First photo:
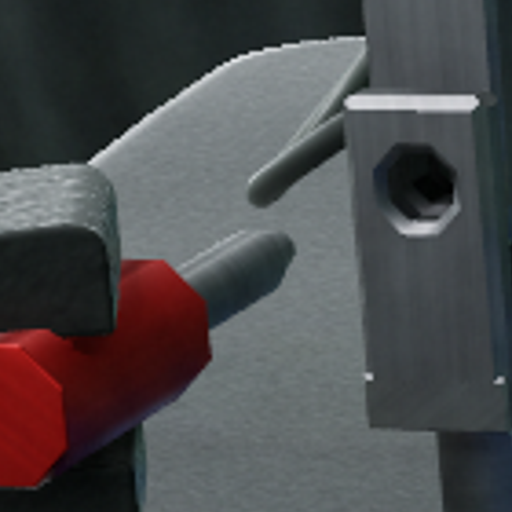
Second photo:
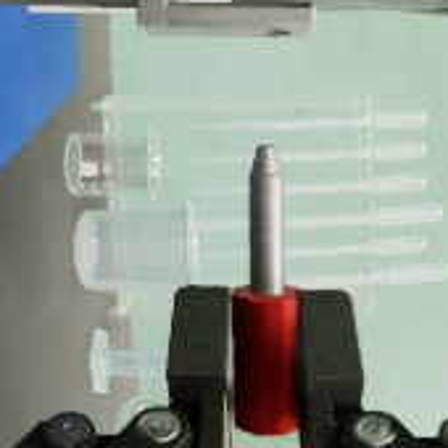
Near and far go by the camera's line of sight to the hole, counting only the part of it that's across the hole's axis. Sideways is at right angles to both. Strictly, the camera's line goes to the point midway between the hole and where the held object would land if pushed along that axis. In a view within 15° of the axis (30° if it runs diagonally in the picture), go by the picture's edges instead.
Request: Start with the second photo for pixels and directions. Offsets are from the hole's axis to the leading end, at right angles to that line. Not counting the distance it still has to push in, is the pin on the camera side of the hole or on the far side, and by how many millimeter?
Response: On the camera side, 3 mm.
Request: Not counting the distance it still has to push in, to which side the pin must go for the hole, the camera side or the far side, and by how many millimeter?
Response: To the far side, 3 mm.
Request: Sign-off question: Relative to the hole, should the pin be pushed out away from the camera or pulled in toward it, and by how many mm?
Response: Out away from the camera, 3 mm
